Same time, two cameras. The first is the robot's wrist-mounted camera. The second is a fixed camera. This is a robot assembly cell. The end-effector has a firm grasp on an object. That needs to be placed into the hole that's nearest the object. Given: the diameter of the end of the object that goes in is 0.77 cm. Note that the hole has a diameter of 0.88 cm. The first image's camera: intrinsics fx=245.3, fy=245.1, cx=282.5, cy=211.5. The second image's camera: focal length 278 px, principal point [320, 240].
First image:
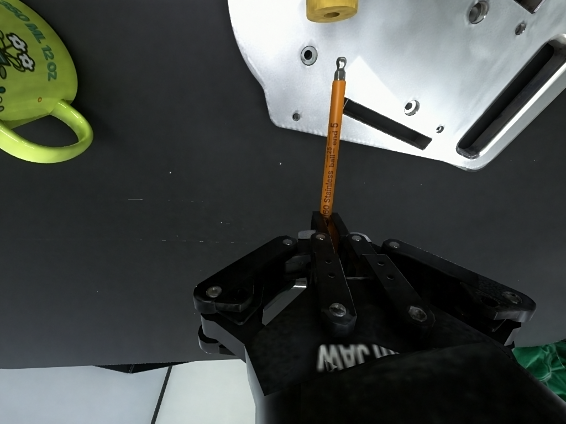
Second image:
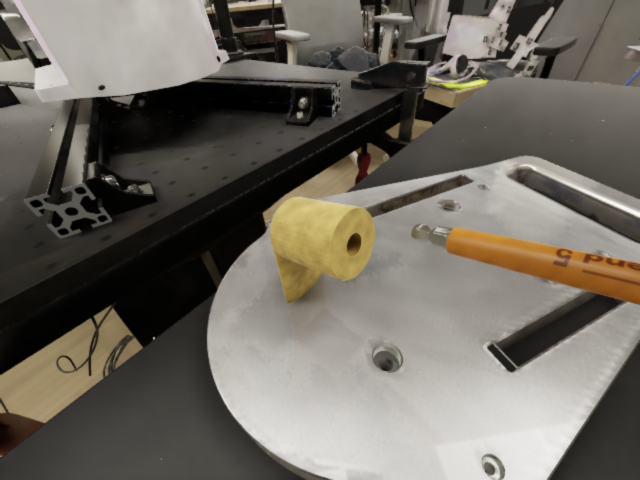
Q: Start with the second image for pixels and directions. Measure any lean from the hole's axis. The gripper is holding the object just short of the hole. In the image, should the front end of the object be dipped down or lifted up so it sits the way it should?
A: down
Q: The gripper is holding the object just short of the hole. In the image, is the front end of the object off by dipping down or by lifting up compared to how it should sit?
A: up
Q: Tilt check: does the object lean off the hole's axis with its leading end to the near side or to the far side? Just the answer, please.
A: far side
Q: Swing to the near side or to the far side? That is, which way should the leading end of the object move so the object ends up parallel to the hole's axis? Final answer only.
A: near side
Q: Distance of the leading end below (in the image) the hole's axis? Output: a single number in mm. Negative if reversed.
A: -9.0
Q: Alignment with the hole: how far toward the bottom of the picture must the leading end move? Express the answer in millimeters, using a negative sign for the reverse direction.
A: 9.0
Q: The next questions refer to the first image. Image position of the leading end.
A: [341, 57]
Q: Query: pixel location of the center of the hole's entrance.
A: [331, 15]
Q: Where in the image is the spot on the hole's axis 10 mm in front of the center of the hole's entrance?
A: [331, 36]
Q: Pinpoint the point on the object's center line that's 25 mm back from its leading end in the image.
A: [336, 106]
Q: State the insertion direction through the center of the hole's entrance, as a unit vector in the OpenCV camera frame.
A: [-0.05, -0.92, -0.40]
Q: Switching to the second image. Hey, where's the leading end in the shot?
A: [414, 231]
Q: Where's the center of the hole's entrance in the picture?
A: [354, 244]
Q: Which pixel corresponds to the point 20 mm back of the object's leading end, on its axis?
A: [483, 247]
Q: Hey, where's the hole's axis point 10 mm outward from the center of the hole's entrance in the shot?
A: [377, 251]
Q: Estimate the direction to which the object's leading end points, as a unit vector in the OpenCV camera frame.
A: [-0.66, -0.23, 0.71]
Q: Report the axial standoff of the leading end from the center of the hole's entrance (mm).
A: 21.5
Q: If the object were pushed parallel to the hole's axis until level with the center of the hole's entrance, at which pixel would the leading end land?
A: [358, 220]
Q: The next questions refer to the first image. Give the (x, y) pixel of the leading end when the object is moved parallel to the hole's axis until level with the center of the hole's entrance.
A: [343, 9]
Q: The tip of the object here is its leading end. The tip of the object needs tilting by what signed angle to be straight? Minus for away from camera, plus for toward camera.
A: +2.7°
